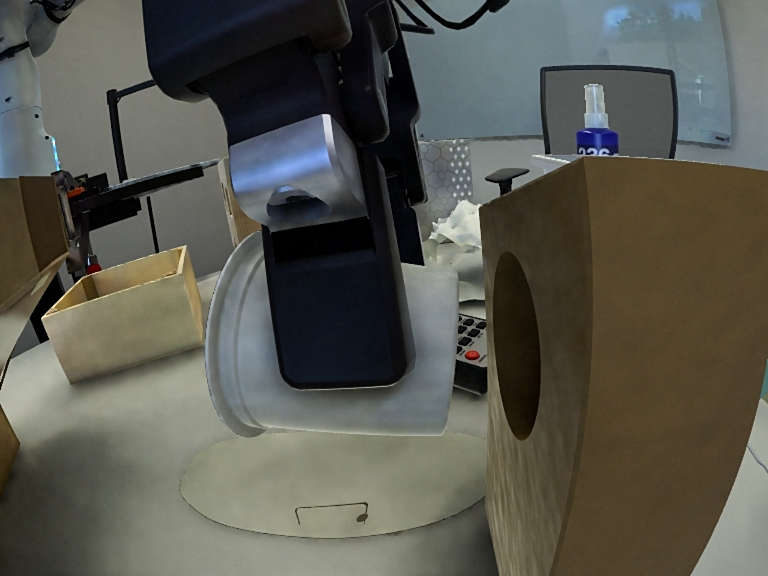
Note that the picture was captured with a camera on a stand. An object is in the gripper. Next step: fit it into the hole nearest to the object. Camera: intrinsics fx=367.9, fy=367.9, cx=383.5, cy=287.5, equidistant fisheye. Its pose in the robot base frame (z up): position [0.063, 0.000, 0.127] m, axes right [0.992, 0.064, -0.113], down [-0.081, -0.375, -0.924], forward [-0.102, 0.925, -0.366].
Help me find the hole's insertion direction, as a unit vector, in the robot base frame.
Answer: [1.00, 0.00, 0.00]

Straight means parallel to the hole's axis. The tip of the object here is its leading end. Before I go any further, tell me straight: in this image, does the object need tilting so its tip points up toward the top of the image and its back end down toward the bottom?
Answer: Yes

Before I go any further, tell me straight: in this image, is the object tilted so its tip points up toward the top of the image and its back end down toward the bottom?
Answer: No

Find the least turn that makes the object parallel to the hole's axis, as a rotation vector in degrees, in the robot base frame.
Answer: [0, -7, 5]

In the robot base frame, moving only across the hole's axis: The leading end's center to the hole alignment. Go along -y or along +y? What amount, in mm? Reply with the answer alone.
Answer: +y, 0.2 mm

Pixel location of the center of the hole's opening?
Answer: (511, 346)

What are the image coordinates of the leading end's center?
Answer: (451, 353)

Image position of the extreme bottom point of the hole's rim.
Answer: (516, 438)

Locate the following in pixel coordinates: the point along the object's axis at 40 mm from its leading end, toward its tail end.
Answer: (281, 336)

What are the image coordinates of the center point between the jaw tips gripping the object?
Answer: (386, 364)

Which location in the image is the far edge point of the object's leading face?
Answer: (447, 353)

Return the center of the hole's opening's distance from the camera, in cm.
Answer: 8.5 cm

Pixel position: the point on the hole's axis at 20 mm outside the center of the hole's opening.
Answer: (423, 354)

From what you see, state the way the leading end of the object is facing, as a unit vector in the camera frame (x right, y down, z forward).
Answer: [0.99, 0.07, -0.14]

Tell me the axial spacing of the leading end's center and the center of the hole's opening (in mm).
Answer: 13.9 mm

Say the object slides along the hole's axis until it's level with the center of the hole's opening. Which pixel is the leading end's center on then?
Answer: (511, 347)
